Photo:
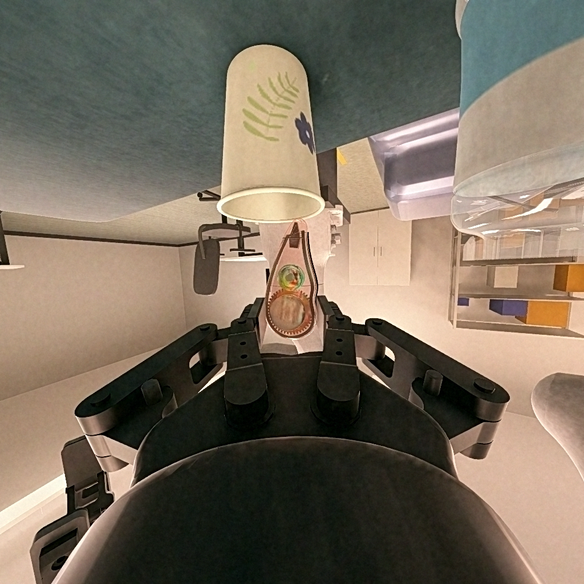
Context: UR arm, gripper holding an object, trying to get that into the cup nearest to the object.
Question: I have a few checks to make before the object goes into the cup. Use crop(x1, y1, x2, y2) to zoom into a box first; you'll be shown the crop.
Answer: crop(120, 40, 440, 360)
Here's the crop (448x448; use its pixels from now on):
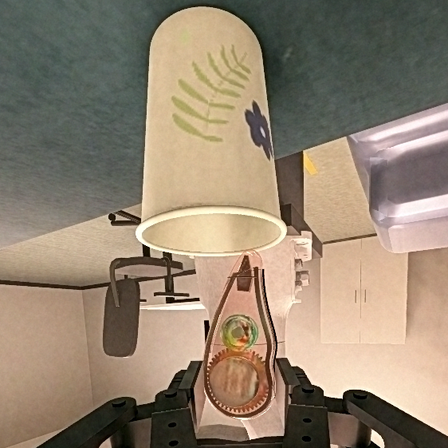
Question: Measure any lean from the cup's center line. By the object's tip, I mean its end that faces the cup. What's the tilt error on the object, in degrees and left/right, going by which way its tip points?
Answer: 6° right
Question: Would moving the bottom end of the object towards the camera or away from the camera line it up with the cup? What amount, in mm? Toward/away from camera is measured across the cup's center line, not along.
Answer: away, 0.6 mm
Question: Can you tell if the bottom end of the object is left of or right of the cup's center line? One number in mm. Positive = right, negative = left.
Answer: 18.5
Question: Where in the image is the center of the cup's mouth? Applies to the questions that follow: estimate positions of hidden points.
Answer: (215, 239)
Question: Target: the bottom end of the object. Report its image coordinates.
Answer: (251, 250)
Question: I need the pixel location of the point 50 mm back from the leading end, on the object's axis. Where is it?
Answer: (245, 347)
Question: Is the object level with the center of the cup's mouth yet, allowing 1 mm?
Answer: no
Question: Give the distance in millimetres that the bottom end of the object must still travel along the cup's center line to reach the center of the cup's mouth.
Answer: 6.3 mm
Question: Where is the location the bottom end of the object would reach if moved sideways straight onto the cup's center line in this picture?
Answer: (216, 252)
